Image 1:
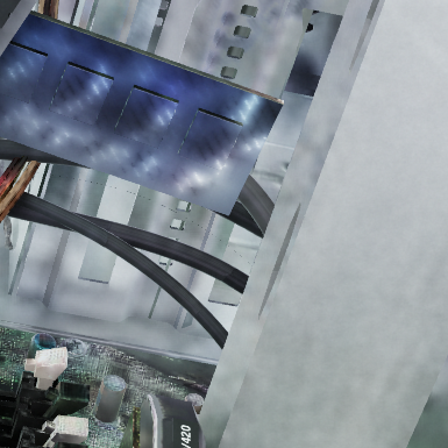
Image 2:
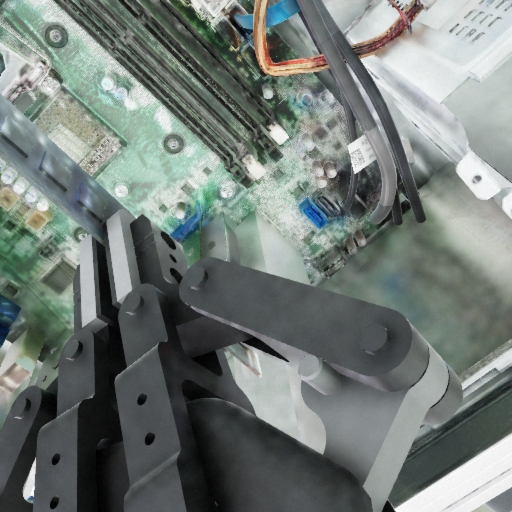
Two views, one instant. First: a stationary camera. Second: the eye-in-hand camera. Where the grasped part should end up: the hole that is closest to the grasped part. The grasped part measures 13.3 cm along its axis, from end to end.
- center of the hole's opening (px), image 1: [279, 261]
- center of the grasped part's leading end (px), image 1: [255, 159]
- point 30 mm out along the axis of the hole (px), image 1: [134, 234]
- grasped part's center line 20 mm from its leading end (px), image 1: [162, 126]
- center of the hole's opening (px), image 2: [244, 353]
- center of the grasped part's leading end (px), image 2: [254, 348]
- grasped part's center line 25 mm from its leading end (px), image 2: [211, 310]
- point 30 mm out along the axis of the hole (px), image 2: [190, 311]
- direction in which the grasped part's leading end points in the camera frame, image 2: [0.60, 0.61, 0.51]
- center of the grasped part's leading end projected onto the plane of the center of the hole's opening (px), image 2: [270, 360]
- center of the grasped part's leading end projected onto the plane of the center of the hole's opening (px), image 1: [297, 167]
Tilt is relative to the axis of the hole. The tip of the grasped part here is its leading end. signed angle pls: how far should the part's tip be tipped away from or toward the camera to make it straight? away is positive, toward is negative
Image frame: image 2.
-8°
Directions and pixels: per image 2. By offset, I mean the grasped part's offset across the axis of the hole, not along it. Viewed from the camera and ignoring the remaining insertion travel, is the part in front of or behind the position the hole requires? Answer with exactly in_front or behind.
in_front
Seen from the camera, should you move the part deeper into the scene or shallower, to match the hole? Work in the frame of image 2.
Deeper
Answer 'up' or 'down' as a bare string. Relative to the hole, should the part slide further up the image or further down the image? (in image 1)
down
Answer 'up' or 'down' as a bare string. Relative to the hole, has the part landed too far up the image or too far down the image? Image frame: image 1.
up
